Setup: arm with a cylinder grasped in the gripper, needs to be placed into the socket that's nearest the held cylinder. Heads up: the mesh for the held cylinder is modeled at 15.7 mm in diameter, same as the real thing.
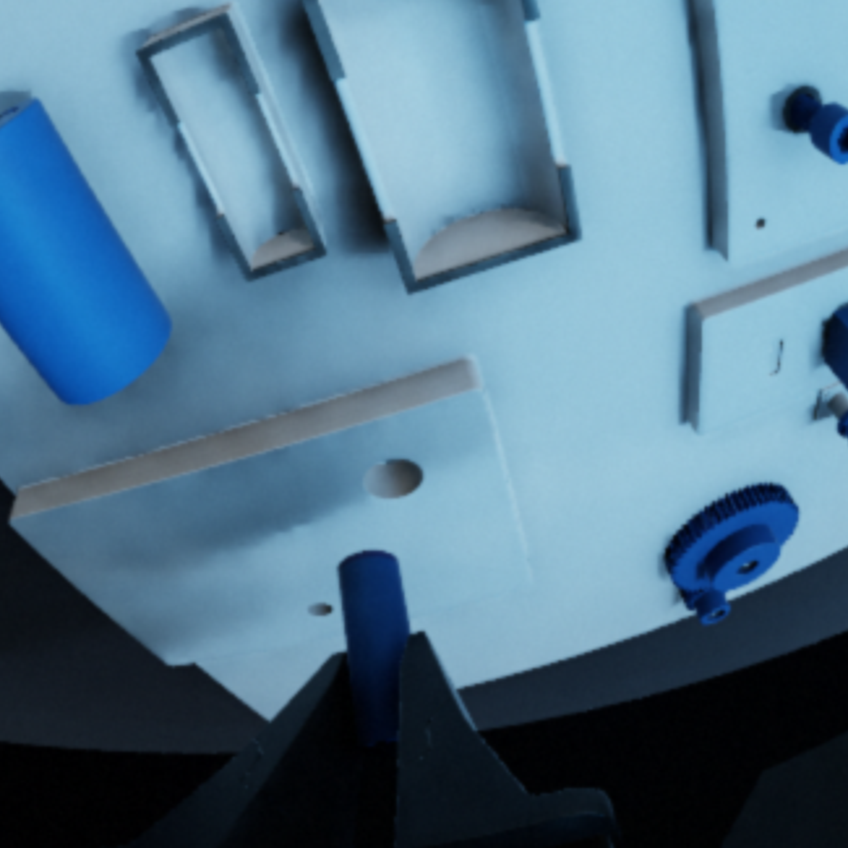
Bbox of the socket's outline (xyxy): [363, 459, 423, 498]
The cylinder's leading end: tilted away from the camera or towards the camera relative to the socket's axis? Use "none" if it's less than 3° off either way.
Towards
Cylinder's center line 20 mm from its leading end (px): x=378, y=634
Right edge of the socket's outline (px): x=423, y=475
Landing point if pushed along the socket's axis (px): x=358, y=487
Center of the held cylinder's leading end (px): x=367, y=564
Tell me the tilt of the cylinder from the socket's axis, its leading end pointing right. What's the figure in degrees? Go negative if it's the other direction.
-1
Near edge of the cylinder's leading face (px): x=364, y=549
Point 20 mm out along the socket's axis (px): x=402, y=537
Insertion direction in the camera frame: [-0.08, -0.59, 0.80]
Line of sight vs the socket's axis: 50°
